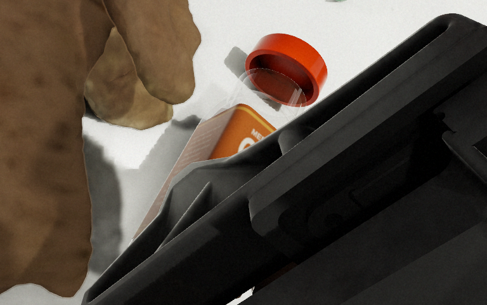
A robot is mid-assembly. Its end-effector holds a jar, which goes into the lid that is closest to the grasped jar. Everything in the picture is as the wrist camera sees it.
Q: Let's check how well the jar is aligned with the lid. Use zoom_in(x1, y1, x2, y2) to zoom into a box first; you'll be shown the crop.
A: zoom_in(200, 0, 370, 170)
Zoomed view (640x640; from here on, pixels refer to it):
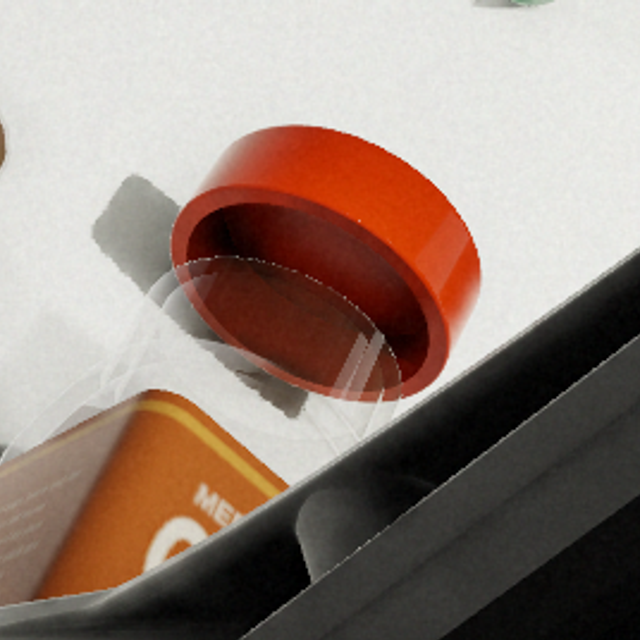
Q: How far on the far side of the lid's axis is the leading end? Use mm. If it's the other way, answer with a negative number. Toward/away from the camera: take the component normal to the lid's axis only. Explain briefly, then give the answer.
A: Leading end at [269, 358], lid at [305, 301]
Gap along the axis ≈ 13.9 mm
Pushed straight in, it lands at [312, 286]
Its miss has a component of 16.4 px towards the camera
Scale that way ≈ 4.03 px/mm
Offset = 16.4 / 4.03 = 4.1 mm
So: -4.1
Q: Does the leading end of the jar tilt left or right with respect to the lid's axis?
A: Left
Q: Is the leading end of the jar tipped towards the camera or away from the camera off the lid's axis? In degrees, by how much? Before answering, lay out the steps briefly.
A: If it were straight, the jar would be seen about 58° from end-on
It's seen about 52° from end-on
Its back end leans 58 - 52 = 6° towards the camera, so its leading end points away from the camera
So: Away, 6°
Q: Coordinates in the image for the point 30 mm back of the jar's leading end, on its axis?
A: [189, 525]
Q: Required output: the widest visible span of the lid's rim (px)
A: 266 px
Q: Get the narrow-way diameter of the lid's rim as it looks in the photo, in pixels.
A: 151 px
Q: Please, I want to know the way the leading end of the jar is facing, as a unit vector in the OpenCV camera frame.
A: [0.38, -0.79, 0.49]
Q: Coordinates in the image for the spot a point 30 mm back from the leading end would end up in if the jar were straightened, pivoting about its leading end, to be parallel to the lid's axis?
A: [168, 528]
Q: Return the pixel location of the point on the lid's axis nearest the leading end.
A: [263, 372]
